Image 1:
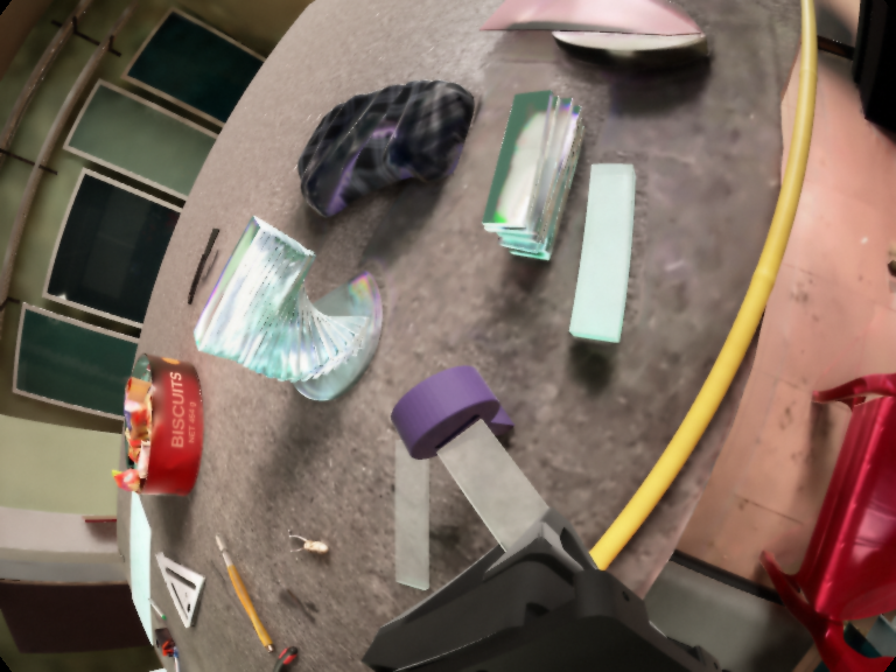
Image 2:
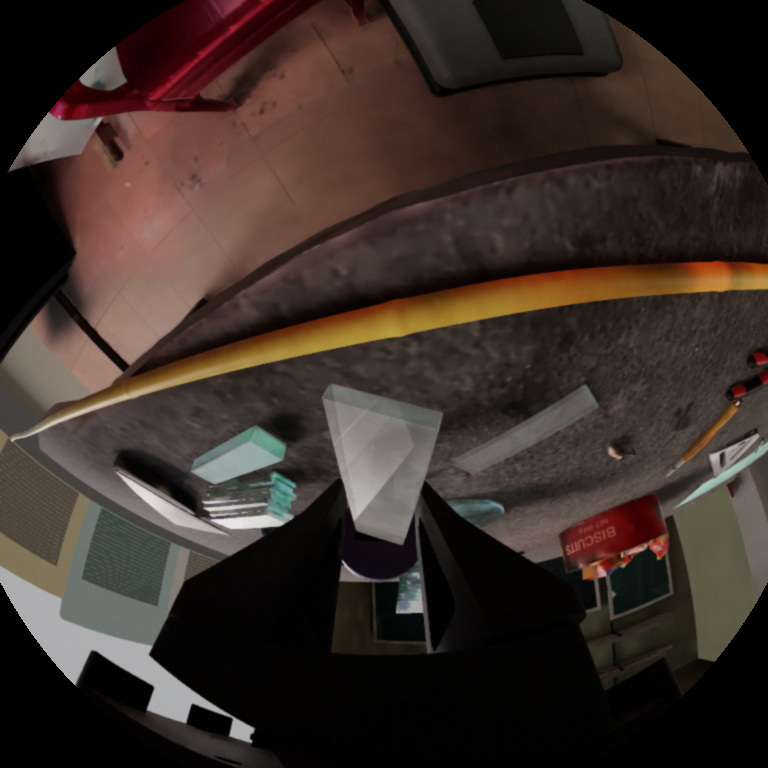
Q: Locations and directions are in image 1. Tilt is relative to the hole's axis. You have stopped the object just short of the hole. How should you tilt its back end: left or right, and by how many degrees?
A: Left, 3°

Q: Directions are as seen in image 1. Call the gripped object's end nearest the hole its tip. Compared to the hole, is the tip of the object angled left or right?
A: Left.
